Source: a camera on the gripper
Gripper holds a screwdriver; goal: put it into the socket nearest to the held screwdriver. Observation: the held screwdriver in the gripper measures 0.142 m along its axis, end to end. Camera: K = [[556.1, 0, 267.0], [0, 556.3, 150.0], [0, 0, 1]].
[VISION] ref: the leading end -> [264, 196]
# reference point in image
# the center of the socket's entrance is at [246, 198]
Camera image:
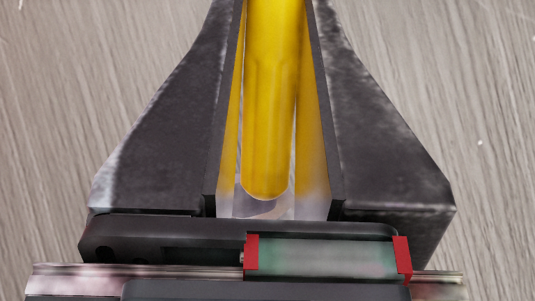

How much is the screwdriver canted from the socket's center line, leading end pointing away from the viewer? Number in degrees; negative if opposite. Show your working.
Leading end at [264, 196]
50 mm back along its center line: [271, 49]
If it were straight, that would be at [260, 52]
The difference has a component of 3.8 px away from the viewer
At about 1.16 px/mm, that's 3.8 / 1.16 = 3.3 mm
Its back end leans asin(3.3 / 50) = 4° that way, so its leading end points toward the viewer
Final answer: -4

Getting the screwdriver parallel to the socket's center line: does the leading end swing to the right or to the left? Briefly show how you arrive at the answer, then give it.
Leading end at [264, 196]
50 mm back along its center line: [271, 49]
If it were straight, that would be at [260, 52]
The difference has a component of 11.9 px to the right
At about 3.45 px/mm, that's 11.9 / 3.45 = 3.4 mm
Its back end leans asin(3.4 / 50) = 4° that way, so its leading end points to the left
Final answer: right

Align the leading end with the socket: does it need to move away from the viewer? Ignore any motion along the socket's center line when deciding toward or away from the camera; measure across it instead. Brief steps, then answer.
Leading end at [264, 196], socket at [246, 198]
Gap along the axis ≈ 2.7 mm
Pushed straight in, it lands at [264, 203]
Its miss has a component of 6.0 px toward the viewer
Scale that way ≈ 1.7 px/mm
Offset = 6.0 / 1.7 = 3.5 mm
Final answer: yes
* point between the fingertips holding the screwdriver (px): [272, 21]
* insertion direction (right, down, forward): [0.02, 0.87, 0.49]
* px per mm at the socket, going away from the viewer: 1.7
